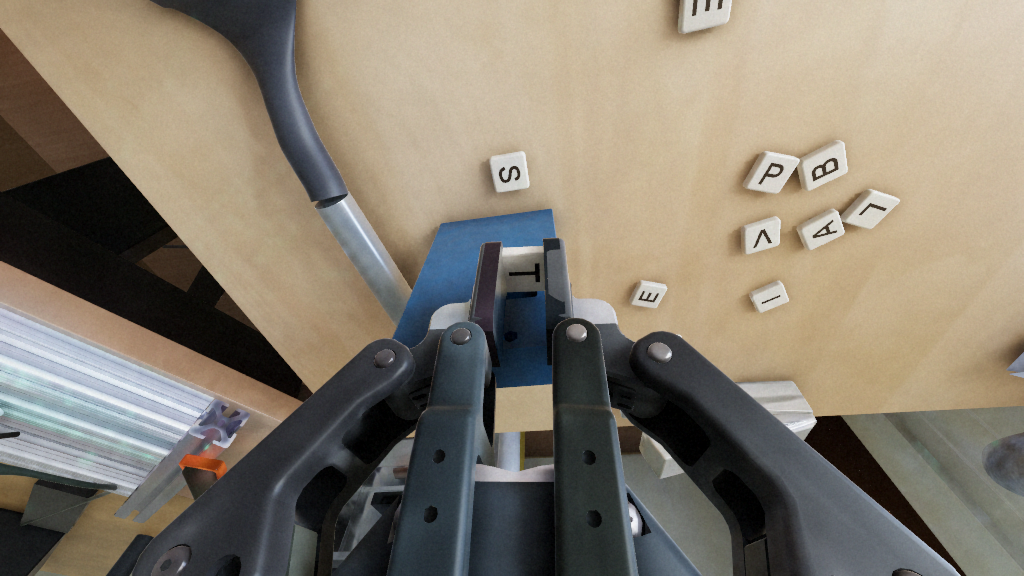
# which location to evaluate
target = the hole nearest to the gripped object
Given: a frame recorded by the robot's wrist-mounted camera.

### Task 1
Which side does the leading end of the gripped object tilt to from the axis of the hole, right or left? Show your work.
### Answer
Leading end at [525, 289]
10 mm back along its center line: [524, 269]
If it were straight, that would be at [522, 268]
The difference has a component of 1.8 px right
At about 2.7 px/mm, that's 1.8 / 2.7 = 0.7 mm
Its tail end leans asin(0.7 / 10) = 4° that way, so its leading end points left
So: left
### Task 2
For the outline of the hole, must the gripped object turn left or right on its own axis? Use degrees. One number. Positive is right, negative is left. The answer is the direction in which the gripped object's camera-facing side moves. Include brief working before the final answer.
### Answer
Across its leading end, its midline runs from [501, 289] to [549, 288]
Matched to the hole, that would run from [501, 290] to [549, 287]
So it's rolled about 1° left
So: +1
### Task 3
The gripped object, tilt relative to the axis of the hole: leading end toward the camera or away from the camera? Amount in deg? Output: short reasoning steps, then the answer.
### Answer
Leading end at [525, 289]
10 mm back along its center line: [524, 269]
If it were straight, that would be at [522, 268]
The difference has a component of 1.5 px toward the camera
At about 1.52 px/mm, that's 1.5 / 1.52 = 1.0 mm
Its tail end leans asin(1.0 / 10) = 6° that way, so its leading end points away from the camera
So: 6 deg away
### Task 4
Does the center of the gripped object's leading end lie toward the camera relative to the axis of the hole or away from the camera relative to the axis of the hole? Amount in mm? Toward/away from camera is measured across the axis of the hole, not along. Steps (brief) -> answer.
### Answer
Leading end at [525, 289], hole at [512, 294]
Gap along the axis ≈ 4.5 mm
Pushed straight in, it lands at [527, 297]
Its miss has a component of 6.0 px toward the camera
Scale that way ≈ 1.55 px/mm
Offset = 6.0 / 1.55 = 3.9 mm
So: 3.9 mm toward
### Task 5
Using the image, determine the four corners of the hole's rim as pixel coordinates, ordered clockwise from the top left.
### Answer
[488, 292], [537, 287], [537, 296], [487, 301]
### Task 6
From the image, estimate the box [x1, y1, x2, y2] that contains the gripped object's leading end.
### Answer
[501, 284, 550, 293]
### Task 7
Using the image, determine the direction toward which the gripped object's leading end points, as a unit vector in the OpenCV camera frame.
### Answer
[0.08, 0.73, 0.68]
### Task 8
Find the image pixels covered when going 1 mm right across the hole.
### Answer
2.5
